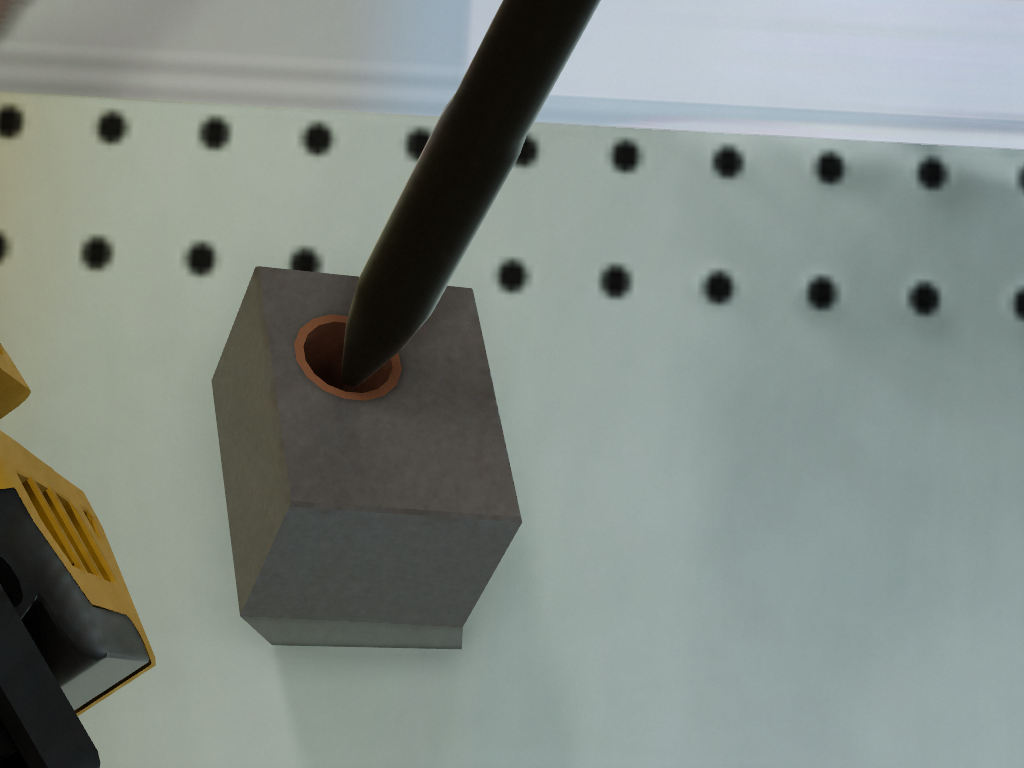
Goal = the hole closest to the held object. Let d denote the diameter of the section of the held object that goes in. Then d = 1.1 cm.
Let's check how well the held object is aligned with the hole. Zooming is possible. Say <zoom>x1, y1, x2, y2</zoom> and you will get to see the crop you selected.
<zoom>220, 180, 530, 490</zoom>
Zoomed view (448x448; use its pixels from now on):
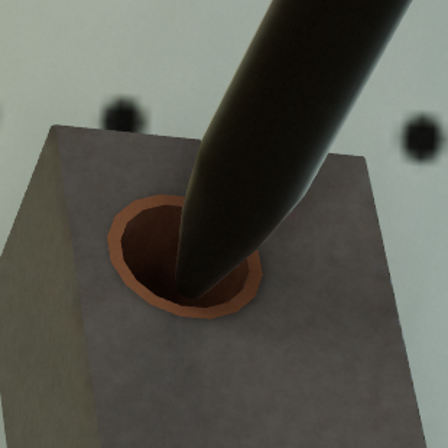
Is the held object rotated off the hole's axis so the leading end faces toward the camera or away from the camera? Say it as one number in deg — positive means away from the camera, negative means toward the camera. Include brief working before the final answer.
If it were straight, the held object would be seen about 44° from end-on
It's seen about 47° from end-on
Its back end leans 47 - 44 = 3° away from the camera, so its leading end points toward the camera
Answer: -3
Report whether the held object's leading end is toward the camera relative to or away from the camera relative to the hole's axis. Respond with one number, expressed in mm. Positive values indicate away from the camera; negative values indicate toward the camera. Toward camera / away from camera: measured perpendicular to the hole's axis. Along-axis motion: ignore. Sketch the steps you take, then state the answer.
Leading end at [189, 286], hole at [185, 255]
Gap along the axis ≈ 1.2 mm
Pushed straight in, it lands at [186, 294]
Its miss has a component of 35.0 px toward the camera
Scale that way ≈ 7.32 px/mm
Offset = 35.0 / 7.32 = 4.8 mm
Answer: -4.8
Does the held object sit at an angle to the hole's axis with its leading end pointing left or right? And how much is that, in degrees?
Left, 2°
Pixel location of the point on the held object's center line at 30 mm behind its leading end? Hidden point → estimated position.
[299, 76]
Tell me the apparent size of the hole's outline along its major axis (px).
134 px
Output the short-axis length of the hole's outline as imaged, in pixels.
95 px
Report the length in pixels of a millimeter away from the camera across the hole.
7.2
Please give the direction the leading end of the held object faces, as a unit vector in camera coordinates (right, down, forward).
[-0.38, 0.65, 0.66]
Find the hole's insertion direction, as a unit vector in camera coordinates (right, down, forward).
[-0.33, 0.63, 0.70]
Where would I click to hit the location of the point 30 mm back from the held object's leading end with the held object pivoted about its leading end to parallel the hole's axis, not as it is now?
[282, 81]
